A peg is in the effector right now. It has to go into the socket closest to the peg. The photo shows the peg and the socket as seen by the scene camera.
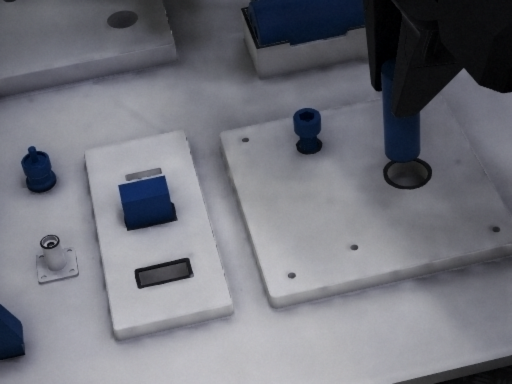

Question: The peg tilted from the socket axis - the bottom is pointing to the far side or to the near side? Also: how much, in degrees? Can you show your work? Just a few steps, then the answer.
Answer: Bottom at (402,151)
20 mm back along its center line: (401,118)
If it were straight, that would be at (403,117)
The difference has a component of 1.5 px to the near side
At about 1.48 px/mm, that's 1.5 / 1.48 = 1.0 mm
Its top leans asin(1.0 / 20) = 3° that way, so its bottom points to the far side
Final answer: Far side, 3°
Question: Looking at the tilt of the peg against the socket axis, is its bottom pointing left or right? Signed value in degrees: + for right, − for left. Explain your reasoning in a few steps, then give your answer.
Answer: Bottom at (402,151)
20 mm back along its center line: (401,118)
If it were straight, that would be at (403,117)
The difference has a component of 1.4 px left
At about 2.31 px/mm, that's 1.4 / 2.31 = 0.6 mm
Its top leans asin(0.6 / 20) = 2° that way, so its bottom points right
Final answer: 2
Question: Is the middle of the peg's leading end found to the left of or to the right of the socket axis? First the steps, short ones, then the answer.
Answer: Bottom at (402,151), socket at (407,172)
Gap along the axis ≈ 10.2 mm
Pushed straight in, it lands at (402,167)
Its miss has a component of 5.4 px left
Scale that way ≈ 2.22 px/mm
Offset = 5.4 / 2.22 = 2.4 mm
Final answer: Left
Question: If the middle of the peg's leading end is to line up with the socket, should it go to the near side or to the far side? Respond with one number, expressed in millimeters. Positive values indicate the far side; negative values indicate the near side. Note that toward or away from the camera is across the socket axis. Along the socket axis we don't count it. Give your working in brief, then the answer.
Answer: Bottom at (402,151), socket at (407,172)
Gap along the axis ≈ 10.2 mm
Pushed straight in, it lands at (402,167)
Its miss has a component of 4.5 px to the far side
Scale that way ≈ 1.49 px/mm
Offset = 4.5 / 1.49 = 3.0 mm
Final answer: -3.0
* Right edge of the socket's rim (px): (427,172)
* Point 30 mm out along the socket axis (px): (408,122)
